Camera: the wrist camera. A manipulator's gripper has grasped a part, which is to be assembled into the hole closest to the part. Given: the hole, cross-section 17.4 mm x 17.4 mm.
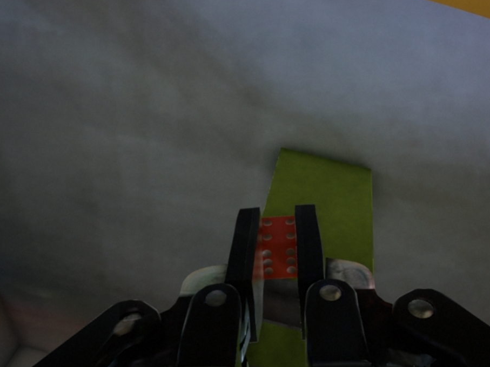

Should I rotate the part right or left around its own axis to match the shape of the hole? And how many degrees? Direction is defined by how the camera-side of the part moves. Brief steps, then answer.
Across its leading end, its midline runs from [258, 265] to [302, 262]
Matched to the hole, that would run from [259, 262] to [302, 265]
So it's rolled about 9° right
Final answer: 9 deg left

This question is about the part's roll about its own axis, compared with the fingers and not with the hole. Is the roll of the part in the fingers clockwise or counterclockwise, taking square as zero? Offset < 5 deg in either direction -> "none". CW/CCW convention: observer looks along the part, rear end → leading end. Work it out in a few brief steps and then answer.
Across its leading end, its midline runs from [258, 265] to [302, 262]
Square in the fingers, that would run from [258, 264] to [302, 262]
So it's rolled about 1° counterclockwise
Final answer: none

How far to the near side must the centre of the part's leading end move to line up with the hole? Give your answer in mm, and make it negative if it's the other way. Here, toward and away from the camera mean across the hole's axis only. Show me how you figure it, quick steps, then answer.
Leading end at [280, 263], hole at [284, 301]
Gap along the axis ≈ 15.2 mm
Pushed straight in, it lands at [273, 290]
Its miss has a component of 6.9 px to the far side
Scale that way ≈ 2.36 px/mm
Offset = 6.9 / 2.36 = 2.9 mm
Final answer: 2.9

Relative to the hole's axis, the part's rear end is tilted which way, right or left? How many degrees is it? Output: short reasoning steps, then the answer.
Leading end at [280, 263]
10 mm back along its center line: [278, 240]
If it were straight, that would be at [286, 244]
The difference has a component of 8.4 px left
At about 3.1 px/mm, that's 8.4 / 3.1 = 2.7 mm
Its rear end leans asin(2.7 / 10) = 16° that way, so its leading end points right
Final answer: 16 deg left

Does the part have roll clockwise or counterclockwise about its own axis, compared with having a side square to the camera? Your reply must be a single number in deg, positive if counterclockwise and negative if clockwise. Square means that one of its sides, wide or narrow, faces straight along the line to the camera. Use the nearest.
-2

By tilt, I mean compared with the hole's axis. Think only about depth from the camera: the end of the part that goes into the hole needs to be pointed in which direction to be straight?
Away from the camera
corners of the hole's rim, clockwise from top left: [265, 275], [311, 287], [306, 329], [256, 316]
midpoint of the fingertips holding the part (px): [279, 230]
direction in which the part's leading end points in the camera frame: [0.07, 0.86, 0.50]
